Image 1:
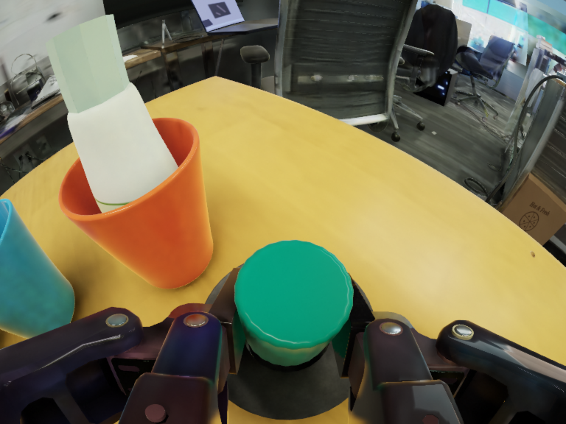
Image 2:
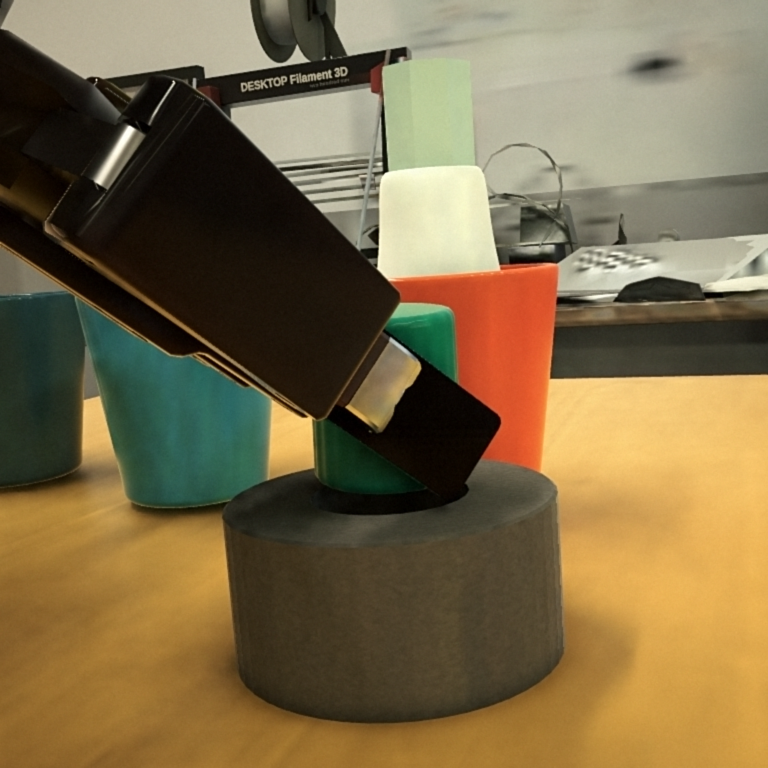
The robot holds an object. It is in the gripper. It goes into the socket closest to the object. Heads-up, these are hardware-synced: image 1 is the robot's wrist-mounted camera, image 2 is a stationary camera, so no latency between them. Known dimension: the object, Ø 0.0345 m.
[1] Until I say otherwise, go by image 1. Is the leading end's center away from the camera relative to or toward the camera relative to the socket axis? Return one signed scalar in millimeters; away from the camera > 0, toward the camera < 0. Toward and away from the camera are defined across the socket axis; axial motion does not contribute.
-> +0.5
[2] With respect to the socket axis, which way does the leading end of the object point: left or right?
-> Left
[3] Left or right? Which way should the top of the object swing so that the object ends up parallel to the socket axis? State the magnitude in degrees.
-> Left, 3°
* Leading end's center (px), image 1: [287, 324]
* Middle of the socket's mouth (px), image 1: [287, 328]
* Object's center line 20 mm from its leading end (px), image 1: [290, 309]
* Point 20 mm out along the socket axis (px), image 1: [287, 314]
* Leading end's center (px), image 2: [389, 473]
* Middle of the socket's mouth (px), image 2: [389, 492]
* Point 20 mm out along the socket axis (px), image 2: [383, 408]
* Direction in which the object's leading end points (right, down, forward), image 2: [0.05, 0.98, 0.19]
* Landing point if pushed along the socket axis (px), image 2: [390, 492]
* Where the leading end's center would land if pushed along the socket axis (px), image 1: [287, 327]
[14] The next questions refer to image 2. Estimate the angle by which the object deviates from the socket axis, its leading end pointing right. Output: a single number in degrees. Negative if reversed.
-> -1
